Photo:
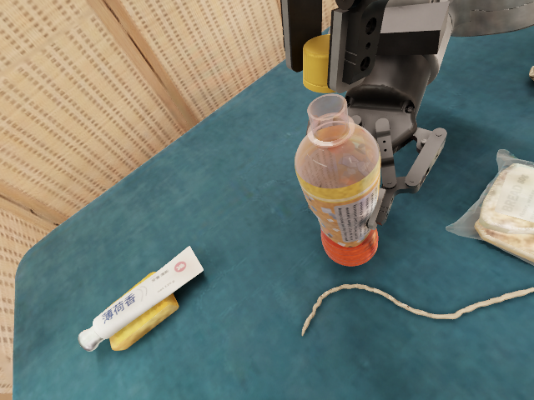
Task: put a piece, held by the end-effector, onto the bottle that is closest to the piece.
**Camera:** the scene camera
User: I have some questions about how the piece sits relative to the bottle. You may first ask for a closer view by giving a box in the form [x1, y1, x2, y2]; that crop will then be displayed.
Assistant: [290, 30, 400, 140]
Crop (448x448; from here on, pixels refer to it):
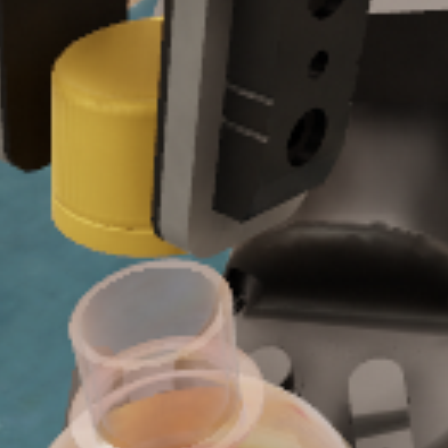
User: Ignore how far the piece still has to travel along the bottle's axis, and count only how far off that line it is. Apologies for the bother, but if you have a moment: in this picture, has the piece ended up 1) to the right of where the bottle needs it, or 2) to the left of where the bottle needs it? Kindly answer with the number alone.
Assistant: 1
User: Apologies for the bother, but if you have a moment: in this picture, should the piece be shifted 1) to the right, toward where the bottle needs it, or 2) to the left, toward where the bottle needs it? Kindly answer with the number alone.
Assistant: 2
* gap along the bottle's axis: 16.7 mm
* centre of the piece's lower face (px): (157, 203)
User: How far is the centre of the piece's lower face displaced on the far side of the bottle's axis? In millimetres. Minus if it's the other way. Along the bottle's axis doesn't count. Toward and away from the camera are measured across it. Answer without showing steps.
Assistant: 2.3
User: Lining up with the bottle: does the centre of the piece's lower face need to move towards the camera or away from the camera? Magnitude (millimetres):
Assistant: 2.3 mm towards
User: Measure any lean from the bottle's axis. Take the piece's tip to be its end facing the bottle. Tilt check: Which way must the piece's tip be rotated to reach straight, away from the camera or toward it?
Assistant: The tip must be rotated 6° away from the camera.
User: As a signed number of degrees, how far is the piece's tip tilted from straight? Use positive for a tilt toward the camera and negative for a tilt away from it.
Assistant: +6°
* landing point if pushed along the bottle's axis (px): (171, 296)
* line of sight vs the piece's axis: 64°
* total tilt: 13°
